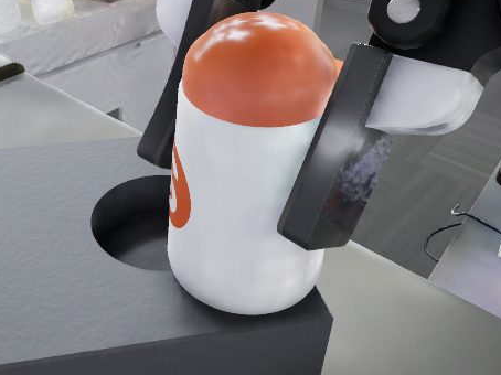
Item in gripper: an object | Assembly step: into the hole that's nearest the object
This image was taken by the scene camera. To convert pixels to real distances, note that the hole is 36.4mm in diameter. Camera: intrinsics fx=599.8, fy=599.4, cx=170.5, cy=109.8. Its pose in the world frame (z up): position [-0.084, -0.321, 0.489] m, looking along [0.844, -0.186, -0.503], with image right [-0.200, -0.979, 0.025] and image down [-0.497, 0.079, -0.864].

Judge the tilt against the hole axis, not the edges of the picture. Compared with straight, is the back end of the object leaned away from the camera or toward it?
Toward the camera

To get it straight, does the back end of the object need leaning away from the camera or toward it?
Away from the camera

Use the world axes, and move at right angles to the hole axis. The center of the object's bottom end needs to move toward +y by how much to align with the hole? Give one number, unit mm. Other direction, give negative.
15.6

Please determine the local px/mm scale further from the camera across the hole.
2.6

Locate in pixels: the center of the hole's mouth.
[163, 218]

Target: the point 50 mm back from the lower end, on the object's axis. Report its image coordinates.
[259, 63]

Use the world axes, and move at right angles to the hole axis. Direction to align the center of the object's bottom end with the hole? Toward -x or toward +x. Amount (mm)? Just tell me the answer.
+x, 17.1 mm

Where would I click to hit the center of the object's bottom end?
[243, 255]

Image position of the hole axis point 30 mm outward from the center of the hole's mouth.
[165, 116]

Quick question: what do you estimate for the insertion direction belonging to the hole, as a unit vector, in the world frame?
[0.00, 0.00, -1.00]

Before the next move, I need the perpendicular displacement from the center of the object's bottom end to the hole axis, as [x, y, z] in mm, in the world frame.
[17.1, 15.6, 0.0]

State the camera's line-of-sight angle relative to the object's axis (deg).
44.8 degrees

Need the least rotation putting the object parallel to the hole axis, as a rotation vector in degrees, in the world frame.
[2, 1, 0]

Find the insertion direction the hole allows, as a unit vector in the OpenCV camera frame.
[-0.03, 0.86, 0.50]

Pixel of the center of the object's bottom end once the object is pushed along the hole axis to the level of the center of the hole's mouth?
[243, 258]

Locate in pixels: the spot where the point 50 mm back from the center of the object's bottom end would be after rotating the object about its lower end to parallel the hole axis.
[266, 60]

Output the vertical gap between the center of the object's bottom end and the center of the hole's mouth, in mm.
1.0 mm

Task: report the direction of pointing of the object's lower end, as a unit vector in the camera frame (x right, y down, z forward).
[0.00, 0.85, 0.53]

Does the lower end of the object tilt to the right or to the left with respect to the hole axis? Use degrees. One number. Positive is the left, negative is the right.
-1.4

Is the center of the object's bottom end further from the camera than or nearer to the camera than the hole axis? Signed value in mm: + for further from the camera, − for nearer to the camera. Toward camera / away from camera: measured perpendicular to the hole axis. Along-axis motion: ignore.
-11.9

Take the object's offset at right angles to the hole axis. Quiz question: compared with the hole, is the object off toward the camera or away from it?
Toward it

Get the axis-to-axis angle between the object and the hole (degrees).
2.4 degrees
